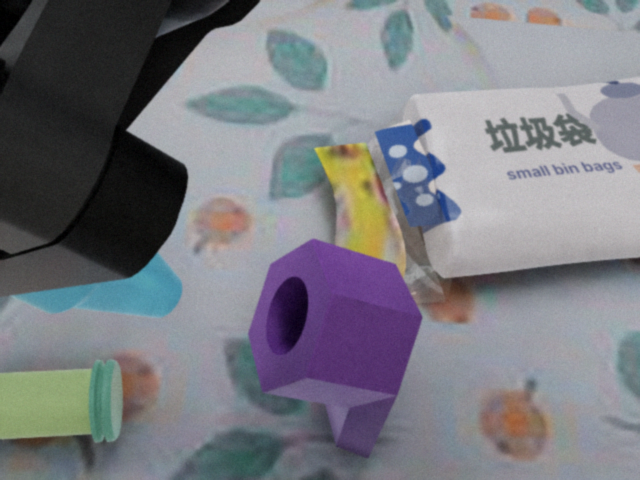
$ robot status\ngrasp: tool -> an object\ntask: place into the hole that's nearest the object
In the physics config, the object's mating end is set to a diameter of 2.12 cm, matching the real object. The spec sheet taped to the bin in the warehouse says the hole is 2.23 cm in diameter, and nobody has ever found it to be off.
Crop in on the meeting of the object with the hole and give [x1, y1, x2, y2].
[110, 140, 400, 430]
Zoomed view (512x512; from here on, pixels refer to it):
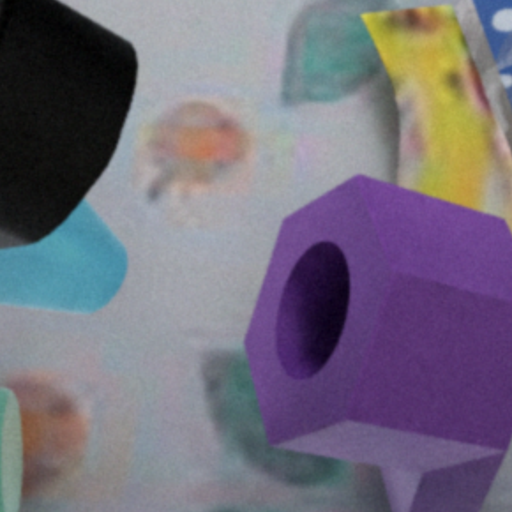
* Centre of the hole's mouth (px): (311, 309)
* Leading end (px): (105, 280)
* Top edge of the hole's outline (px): (327, 241)
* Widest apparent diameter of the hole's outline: 142 px
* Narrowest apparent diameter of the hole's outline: 68 px
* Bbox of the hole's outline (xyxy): [275, 241, 349, 380]
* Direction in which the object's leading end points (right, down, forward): [0.67, 0.47, 0.58]
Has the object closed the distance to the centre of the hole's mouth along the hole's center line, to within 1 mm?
No
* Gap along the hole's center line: 3.5 cm
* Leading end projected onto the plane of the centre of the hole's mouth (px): (313, 328)
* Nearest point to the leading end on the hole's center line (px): (106, 260)
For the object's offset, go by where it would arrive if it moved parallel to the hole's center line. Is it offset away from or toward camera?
Toward
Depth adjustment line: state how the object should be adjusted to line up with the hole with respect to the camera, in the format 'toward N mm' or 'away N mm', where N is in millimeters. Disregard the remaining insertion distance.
away 2 mm
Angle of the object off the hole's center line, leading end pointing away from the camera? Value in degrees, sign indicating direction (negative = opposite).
9
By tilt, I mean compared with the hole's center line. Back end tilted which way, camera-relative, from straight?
Toward the camera.
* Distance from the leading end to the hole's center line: 0.3 cm
